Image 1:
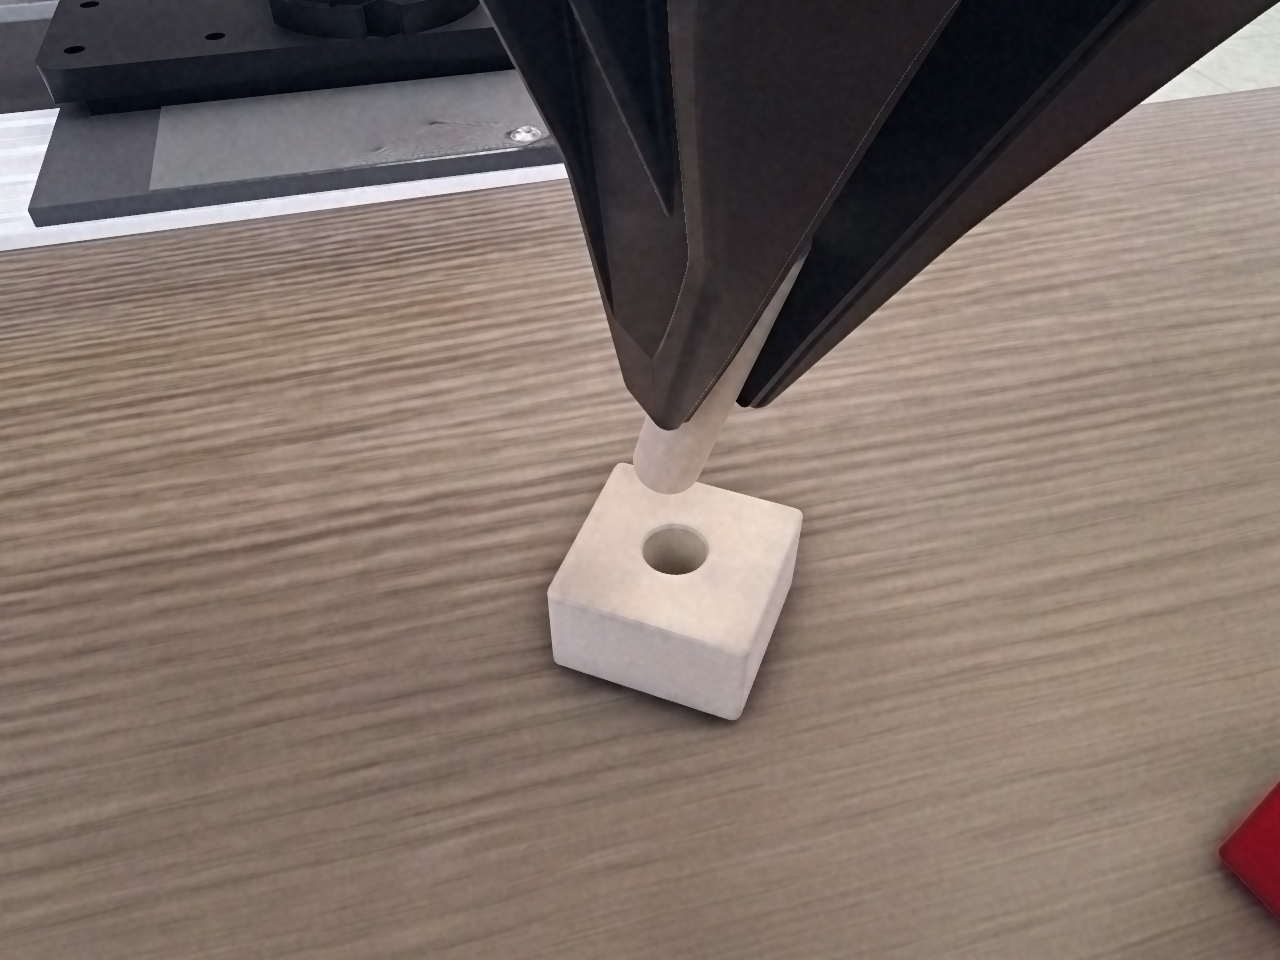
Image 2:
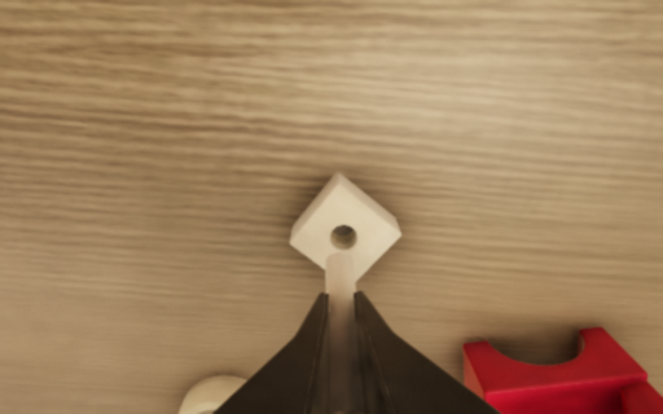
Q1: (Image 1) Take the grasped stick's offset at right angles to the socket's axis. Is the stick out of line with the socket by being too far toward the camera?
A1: Yes
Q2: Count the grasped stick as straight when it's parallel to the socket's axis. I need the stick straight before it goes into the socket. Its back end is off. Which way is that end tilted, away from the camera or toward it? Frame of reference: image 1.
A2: Toward the camera.
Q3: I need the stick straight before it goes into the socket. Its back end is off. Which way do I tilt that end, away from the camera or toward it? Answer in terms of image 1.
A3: Away from the camera.
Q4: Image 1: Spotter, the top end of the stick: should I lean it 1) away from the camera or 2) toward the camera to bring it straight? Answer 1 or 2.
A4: 1
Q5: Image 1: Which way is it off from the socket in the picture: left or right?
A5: Left
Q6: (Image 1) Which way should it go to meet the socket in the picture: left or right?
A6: Right
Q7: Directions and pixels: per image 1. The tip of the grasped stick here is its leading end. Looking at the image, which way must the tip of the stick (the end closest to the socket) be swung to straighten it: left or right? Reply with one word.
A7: right
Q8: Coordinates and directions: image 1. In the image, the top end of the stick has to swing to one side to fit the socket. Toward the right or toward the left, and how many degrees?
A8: Toward the left, 9°
